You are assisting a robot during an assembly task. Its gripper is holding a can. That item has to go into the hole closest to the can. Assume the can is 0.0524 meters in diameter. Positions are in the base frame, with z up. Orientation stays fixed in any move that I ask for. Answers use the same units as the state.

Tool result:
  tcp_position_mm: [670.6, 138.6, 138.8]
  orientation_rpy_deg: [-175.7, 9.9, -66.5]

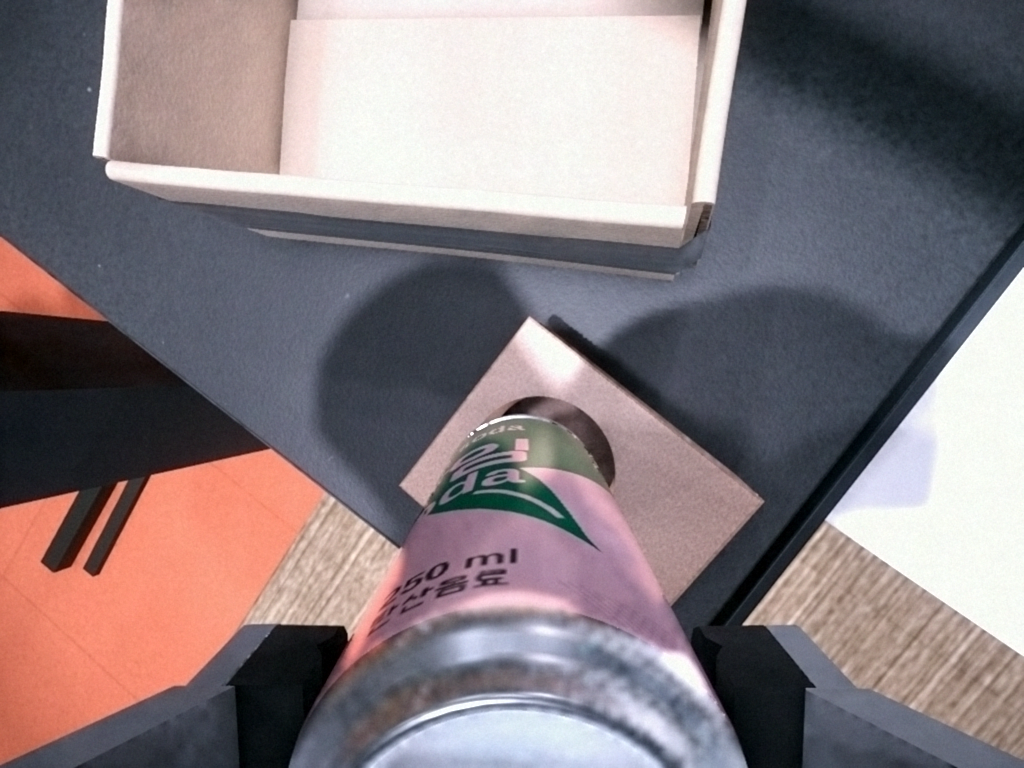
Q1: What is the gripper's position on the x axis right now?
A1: 670.6
